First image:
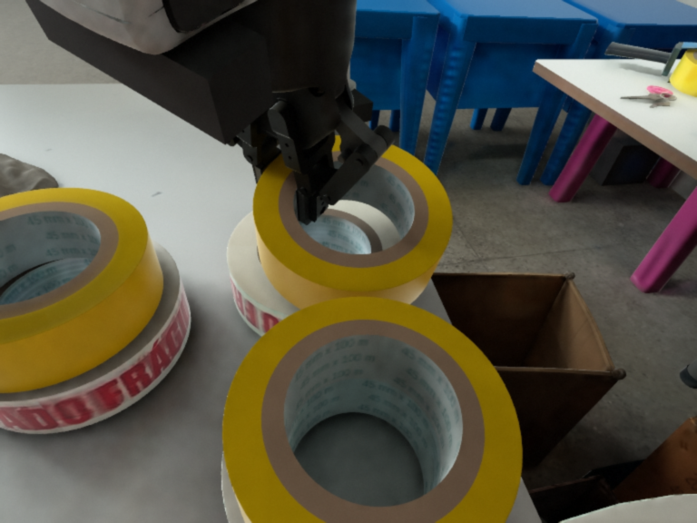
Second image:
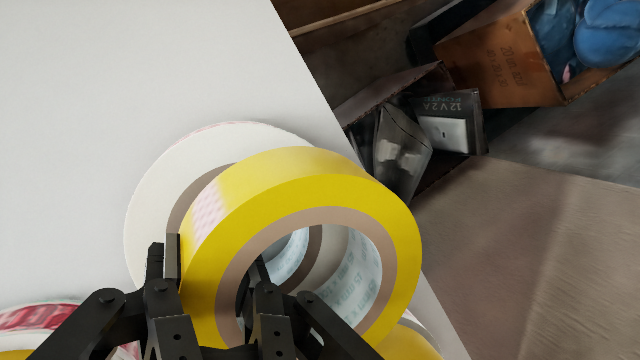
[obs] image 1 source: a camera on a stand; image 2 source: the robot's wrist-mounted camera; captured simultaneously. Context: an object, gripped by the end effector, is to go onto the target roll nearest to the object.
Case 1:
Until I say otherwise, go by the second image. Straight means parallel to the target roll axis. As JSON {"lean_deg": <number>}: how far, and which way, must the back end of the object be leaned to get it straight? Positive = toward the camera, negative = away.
{"lean_deg": 13}
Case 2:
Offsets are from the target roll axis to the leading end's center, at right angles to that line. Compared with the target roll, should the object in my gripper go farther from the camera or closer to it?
It should go closer to the camera.
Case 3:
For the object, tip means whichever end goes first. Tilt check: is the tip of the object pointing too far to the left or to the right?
left
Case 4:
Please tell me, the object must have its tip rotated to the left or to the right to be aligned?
To the right.
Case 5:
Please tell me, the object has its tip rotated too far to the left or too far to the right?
Too far to the left.
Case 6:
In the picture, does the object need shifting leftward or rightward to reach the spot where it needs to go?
It needs shifting leftward.
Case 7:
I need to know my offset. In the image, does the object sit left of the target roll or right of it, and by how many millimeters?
Right of it, 20.2 mm
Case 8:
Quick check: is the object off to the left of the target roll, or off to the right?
It's off to the right.
